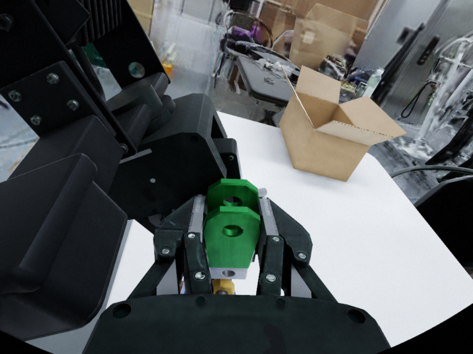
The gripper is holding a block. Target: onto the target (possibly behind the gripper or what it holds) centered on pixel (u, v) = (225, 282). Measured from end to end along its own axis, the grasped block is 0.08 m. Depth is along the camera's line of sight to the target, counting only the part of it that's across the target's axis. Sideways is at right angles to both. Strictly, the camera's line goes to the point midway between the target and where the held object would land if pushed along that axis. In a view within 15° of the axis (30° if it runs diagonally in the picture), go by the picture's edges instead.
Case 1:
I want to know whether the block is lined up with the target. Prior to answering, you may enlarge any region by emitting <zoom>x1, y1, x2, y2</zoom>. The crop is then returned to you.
<zoom>180, 230, 280, 330</zoom>
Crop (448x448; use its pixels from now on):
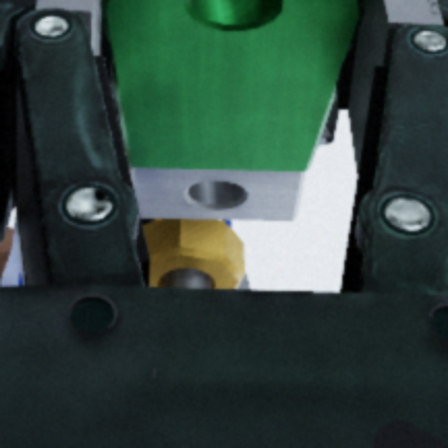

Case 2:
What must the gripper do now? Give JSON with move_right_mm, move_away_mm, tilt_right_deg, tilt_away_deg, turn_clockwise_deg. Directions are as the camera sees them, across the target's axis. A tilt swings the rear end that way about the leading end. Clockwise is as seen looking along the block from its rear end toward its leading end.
{"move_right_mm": 3.1, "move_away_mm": -0.9, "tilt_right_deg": 10, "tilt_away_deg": 15, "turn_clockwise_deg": 0}

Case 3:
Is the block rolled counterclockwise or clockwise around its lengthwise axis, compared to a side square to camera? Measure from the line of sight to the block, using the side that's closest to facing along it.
Counterclockwise

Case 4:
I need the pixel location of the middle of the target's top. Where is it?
x=201, y=233

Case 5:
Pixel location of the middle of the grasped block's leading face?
x=214, y=163

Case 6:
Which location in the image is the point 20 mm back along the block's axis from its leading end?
x=219, y=100

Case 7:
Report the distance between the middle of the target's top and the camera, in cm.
23.3 cm

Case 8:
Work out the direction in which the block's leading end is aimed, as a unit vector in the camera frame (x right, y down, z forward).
[-0.06, 0.69, 0.72]

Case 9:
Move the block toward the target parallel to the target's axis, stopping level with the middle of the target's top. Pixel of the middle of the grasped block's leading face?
x=186, y=220

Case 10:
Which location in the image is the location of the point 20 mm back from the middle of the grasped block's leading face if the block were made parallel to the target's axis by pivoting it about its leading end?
x=252, y=84

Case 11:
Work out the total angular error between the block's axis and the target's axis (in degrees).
18°
